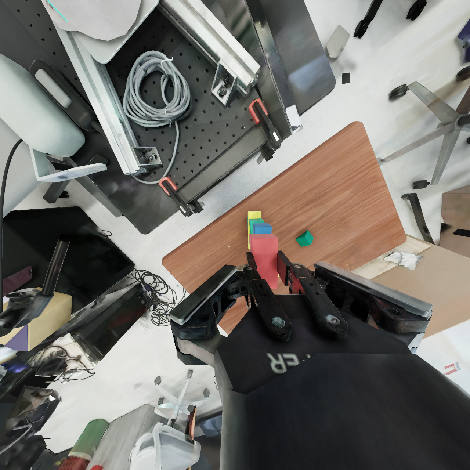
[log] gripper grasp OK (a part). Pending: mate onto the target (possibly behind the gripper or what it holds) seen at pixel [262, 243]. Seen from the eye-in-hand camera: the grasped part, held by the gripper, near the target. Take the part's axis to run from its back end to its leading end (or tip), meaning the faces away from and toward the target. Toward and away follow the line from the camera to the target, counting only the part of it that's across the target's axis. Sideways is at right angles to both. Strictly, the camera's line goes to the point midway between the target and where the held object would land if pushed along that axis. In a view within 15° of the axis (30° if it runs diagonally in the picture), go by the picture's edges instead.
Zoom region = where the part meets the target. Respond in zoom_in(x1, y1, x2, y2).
zoom_in(200, 190, 300, 290)
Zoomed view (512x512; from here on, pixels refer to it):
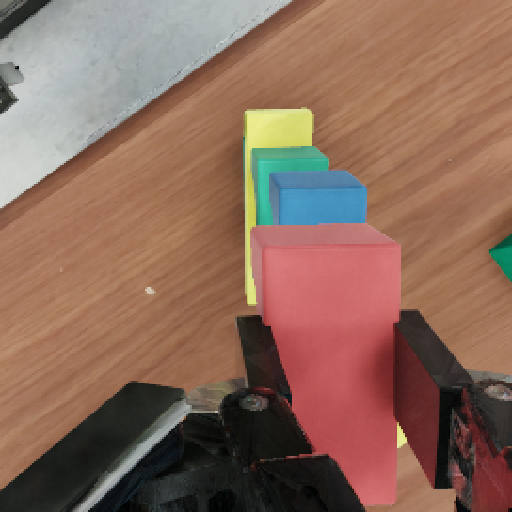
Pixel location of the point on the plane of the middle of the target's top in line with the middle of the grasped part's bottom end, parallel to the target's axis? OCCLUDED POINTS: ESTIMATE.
[278, 265]
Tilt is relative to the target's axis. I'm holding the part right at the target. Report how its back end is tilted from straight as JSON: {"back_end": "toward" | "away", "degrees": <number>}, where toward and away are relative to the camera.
{"back_end": "toward", "degrees": 6}
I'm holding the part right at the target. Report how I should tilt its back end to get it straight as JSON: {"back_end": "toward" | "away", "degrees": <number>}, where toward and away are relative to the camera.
{"back_end": "away", "degrees": 6}
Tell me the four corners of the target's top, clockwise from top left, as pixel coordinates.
[279, 188], [368, 186], [361, 356], [277, 358]
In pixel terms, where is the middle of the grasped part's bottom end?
[308, 338]
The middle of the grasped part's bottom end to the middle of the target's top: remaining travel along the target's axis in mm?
58.7 mm
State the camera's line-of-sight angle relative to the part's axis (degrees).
20
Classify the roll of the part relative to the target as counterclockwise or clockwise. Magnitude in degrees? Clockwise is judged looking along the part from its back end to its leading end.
0 deg
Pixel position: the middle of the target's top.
[321, 275]
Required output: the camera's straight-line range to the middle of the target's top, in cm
25.0 cm
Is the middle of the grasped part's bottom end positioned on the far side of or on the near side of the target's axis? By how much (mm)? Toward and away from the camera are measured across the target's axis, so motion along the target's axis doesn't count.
9.8 mm to the near side
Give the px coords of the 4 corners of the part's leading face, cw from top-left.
[249, 225], [367, 221], [365, 446], [253, 449]
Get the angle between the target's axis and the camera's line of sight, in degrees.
22
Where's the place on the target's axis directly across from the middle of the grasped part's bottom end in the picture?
[364, 351]
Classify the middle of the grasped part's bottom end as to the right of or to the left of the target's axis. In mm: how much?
11.3 mm left
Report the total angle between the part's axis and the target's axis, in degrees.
7
